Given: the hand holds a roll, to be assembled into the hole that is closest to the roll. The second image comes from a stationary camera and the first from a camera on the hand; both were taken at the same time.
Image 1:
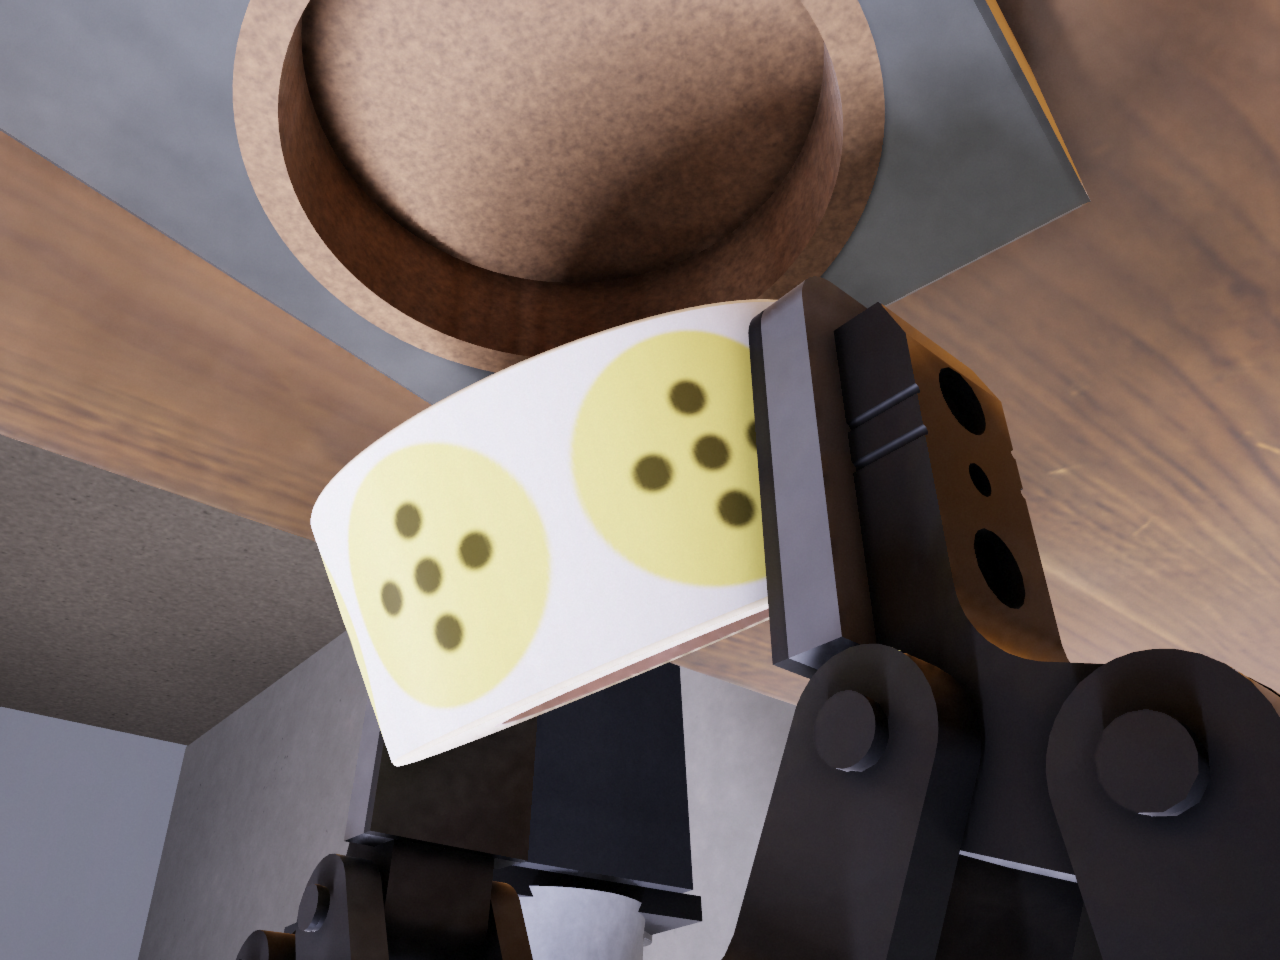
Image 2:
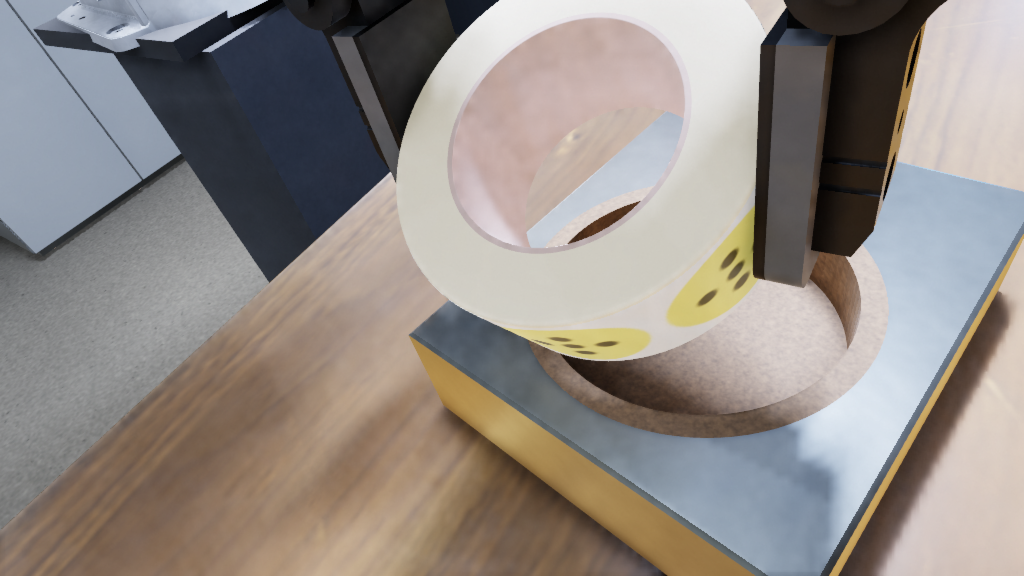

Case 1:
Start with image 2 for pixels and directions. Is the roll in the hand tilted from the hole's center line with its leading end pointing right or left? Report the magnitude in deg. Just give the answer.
right, 14°
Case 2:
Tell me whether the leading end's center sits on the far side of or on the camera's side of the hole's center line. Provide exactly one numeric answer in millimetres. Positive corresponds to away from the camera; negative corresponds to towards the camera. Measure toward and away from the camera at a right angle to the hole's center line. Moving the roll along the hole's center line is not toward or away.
-5
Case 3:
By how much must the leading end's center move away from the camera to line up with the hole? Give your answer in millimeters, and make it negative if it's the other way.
5
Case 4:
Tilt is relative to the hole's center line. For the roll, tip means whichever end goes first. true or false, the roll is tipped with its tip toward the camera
false
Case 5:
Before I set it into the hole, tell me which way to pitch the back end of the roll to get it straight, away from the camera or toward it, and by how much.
Away from the camera by 26°
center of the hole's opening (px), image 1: (566, 173)
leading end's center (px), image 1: (577, 438)
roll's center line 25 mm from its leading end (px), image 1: (657, 635)
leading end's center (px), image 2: (615, 198)
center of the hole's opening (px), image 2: (690, 285)
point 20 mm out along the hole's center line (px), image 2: (690, 217)
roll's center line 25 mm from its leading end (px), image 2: (564, 136)
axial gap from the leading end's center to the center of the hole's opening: 30 mm
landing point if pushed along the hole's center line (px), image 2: (627, 303)
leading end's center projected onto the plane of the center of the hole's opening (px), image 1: (578, 264)
